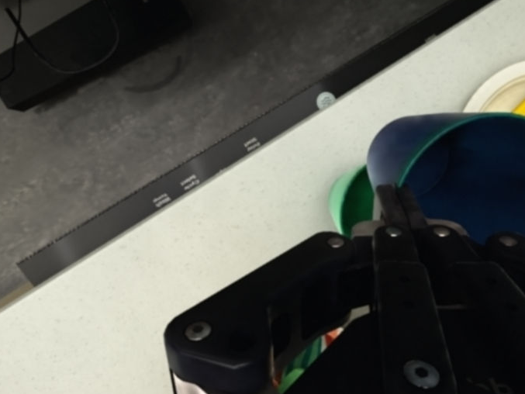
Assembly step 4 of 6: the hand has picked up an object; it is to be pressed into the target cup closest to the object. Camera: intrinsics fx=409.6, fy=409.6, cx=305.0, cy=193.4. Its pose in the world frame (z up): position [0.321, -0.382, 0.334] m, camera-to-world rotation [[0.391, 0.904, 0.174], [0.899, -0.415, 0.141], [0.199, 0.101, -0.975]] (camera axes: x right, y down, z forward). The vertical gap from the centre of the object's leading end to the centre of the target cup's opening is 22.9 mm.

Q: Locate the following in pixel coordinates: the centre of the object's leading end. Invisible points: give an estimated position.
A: [408, 158]
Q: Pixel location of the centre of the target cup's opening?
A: [397, 214]
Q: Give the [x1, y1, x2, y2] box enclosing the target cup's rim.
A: [341, 156, 448, 269]
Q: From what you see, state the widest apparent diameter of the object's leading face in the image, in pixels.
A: 89 px
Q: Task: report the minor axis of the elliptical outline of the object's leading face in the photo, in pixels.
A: 78 px
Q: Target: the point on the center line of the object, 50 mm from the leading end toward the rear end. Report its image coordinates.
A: [446, 184]
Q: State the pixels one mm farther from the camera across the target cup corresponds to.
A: 1.4
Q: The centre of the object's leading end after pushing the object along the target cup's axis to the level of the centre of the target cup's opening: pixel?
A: [392, 158]
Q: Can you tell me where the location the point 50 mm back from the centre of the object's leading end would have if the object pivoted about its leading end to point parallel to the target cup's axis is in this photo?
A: [454, 160]
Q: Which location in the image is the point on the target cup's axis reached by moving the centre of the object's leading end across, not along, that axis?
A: [412, 219]
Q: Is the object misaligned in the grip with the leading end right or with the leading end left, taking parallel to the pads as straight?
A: Left
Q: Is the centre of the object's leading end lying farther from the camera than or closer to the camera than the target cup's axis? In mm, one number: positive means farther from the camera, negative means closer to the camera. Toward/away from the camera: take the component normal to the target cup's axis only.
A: -11.4
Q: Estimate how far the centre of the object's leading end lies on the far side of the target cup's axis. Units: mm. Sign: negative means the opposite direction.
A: -11.4
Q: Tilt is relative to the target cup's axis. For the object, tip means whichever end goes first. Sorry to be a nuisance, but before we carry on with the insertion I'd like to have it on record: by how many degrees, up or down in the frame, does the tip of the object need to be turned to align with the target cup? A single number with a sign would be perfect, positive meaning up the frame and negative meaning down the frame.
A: -14°
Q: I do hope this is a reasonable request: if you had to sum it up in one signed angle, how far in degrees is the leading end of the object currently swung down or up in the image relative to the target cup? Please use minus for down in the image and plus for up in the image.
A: +14°
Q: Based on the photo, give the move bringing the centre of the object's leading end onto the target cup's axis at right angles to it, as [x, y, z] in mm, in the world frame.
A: [35.5, -10.9, 0.0]
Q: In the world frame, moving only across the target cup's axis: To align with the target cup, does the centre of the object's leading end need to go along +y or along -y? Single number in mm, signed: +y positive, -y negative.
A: -10.9
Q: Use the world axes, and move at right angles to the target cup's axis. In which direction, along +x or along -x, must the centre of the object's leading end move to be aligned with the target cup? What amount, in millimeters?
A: +x, 35.5 mm
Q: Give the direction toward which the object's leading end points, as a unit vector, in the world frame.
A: [-0.19, 0.14, -0.97]
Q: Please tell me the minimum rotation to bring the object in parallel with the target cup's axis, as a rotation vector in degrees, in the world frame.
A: [-8, -11, 0]
